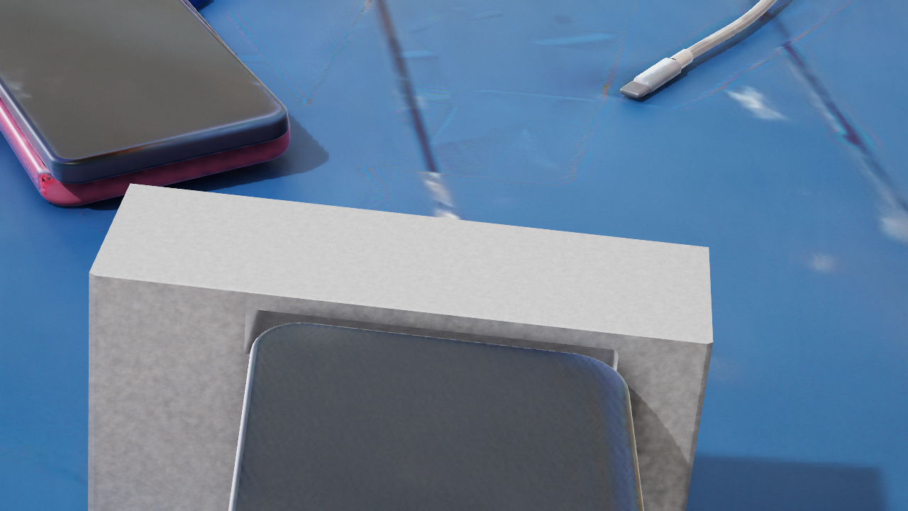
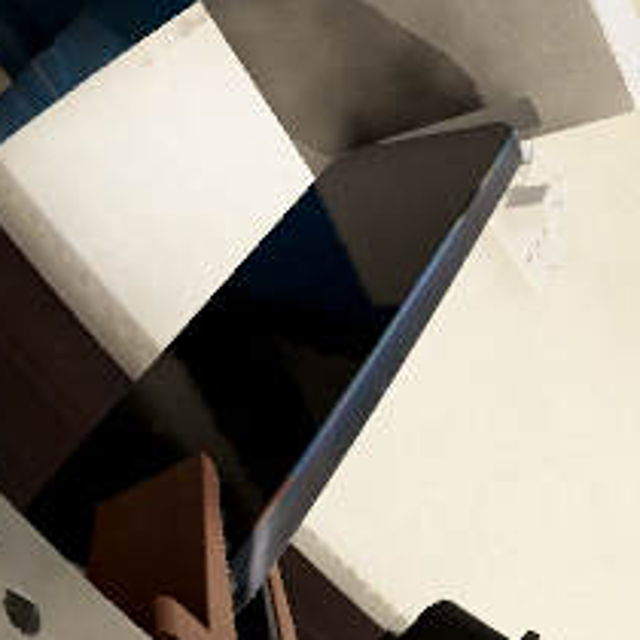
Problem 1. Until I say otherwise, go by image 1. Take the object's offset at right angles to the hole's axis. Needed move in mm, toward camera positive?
-1.0 mm

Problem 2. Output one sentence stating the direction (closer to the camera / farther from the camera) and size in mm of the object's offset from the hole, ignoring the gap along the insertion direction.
The object is 1.0 mm closer to the camera.

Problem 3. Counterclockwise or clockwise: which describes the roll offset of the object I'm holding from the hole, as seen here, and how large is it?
Clockwise, 3°.

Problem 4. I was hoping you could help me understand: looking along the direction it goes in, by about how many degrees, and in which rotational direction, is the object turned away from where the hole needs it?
3° clockwise

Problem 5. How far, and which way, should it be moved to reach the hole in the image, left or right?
1.8 mm left

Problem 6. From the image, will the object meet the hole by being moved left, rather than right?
Yes

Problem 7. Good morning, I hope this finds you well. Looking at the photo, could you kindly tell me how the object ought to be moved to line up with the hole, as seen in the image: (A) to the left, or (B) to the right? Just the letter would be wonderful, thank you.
A

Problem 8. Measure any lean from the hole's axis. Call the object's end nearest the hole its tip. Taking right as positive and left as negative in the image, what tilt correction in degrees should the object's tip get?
5°
